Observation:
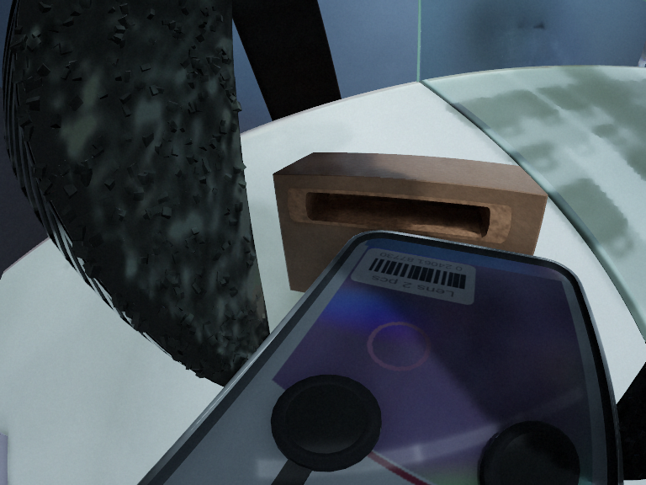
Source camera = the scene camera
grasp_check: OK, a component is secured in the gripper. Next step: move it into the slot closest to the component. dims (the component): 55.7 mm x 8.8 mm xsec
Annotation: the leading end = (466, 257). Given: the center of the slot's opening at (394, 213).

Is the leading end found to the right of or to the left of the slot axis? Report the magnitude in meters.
0.0206 m right
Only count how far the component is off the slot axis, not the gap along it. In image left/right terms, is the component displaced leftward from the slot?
No
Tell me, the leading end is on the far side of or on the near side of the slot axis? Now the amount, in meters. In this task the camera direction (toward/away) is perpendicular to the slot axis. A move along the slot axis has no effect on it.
0.0021 m to the far side
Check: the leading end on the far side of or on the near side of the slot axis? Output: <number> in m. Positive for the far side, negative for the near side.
0.0021
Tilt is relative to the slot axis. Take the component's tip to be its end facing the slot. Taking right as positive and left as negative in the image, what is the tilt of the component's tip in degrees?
6°
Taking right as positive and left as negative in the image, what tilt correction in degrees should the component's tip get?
-6°
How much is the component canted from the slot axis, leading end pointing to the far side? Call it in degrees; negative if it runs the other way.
-1
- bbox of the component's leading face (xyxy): [374, 228, 556, 285]
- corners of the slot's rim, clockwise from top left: (304, 191), (492, 207), (486, 238), (307, 219)
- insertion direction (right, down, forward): [0.36, -0.47, 0.81]
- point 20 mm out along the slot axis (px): (381, 246)
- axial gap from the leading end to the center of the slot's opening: 0.0164 m
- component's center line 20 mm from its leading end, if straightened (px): (470, 312)
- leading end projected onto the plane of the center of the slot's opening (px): (463, 228)
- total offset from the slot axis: 0.0207 m
